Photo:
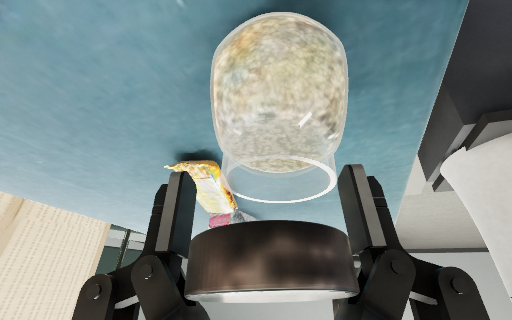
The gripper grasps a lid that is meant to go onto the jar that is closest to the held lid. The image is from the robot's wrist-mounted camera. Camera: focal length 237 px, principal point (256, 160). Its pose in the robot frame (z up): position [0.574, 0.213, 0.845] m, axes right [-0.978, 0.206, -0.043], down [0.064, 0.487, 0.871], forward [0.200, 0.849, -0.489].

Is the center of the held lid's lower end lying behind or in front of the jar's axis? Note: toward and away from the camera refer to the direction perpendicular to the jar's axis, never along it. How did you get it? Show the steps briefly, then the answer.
Leading end at (268, 245), jar at (277, 183)
Gap along the axis ≈ 32.8 mm
Pushed straight on, it lands at (269, 176)
Its miss has a component of 7.5 px toward the viewer
Scale that way ≈ 0.81 px/mm
Offset = 7.5 / 0.81 = 9.3 mm
Final answer: In front
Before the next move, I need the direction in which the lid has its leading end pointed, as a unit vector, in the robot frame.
[0.07, 0.06, -1.00]
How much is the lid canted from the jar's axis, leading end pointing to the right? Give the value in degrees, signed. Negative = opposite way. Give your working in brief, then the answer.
Leading end at (268, 245)
10 mm back along its center line: (269, 270)
If it were straight, that would be at (268, 270)
The difference has a component of 1.6 px to the right
At about 2.45 px/mm, that's 1.6 / 2.45 = 0.7 mm
Its rear end leans asin(0.7 / 10) = 4° that way, so its leading end points to the left
Final answer: -4
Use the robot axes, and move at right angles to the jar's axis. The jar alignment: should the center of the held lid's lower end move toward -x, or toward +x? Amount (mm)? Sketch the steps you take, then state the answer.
Move to the right ≈ 3.9 mm, along [-0.99, 0.15, 0.00]
Move away from the viewer ≈ 9.3 mm, along [0.15, 0.99, 0.00]
x: 3.9 × -0.99 + 9.3 × 0.15 = -2.5 mm
Final answer: -x, 2.5 mm
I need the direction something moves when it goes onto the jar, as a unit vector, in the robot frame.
[0.00, 0.00, -1.00]
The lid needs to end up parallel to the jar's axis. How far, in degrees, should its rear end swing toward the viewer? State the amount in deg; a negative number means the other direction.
-4
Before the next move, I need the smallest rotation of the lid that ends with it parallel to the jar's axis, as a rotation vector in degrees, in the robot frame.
[-3, 4, 0]
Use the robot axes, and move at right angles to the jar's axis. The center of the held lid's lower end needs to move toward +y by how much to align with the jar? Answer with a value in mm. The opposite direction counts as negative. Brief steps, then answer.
Move to the right ≈ 3.9 mm, along [-0.99, 0.15, 0.00]
Move away from the viewer ≈ 9.3 mm, along [0.15, 0.99, 0.00]
y: 3.9 × 0.15 + 9.3 × 0.99 = 9.8 mm
Final answer: 9.8
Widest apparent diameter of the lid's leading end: 158 px
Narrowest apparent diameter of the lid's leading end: 41 px
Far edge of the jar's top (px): (276, 203)
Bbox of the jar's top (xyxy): [219, 154, 337, 203]
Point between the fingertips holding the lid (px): (265, 170)
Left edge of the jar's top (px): (220, 183)
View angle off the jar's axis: 66°
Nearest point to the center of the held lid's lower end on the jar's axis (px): (277, 249)
